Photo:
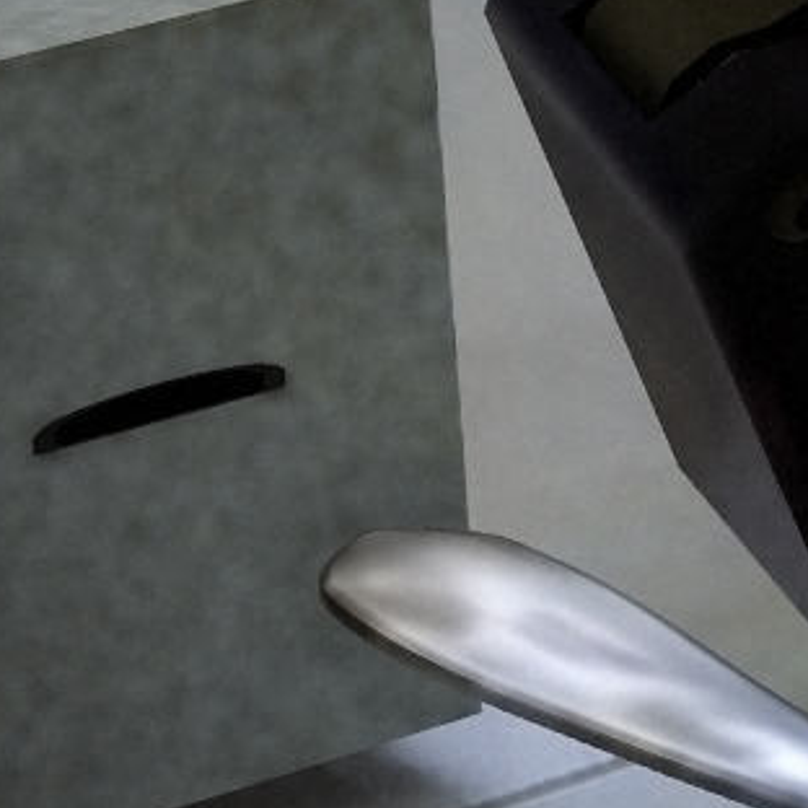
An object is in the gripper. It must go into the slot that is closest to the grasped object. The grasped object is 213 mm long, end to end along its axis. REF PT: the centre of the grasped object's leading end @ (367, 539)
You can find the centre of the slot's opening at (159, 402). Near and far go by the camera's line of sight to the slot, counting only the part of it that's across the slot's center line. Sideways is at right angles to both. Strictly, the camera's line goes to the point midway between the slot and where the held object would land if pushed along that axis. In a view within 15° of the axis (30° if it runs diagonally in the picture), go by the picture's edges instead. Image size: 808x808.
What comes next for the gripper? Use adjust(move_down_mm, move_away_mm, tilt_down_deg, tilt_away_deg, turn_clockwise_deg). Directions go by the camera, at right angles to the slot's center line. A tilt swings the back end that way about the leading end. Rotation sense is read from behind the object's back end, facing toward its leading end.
adjust(-1.8, -4.2, -1, -1, 0)
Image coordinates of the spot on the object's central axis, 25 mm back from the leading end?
(522, 628)
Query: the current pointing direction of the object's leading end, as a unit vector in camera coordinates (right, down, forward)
[-0.52, -0.26, 0.82]
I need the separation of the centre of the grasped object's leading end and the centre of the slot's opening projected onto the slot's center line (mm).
32.6
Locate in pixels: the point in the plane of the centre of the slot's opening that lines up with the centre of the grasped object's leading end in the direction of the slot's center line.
(183, 437)
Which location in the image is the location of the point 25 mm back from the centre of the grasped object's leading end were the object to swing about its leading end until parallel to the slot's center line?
(521, 624)
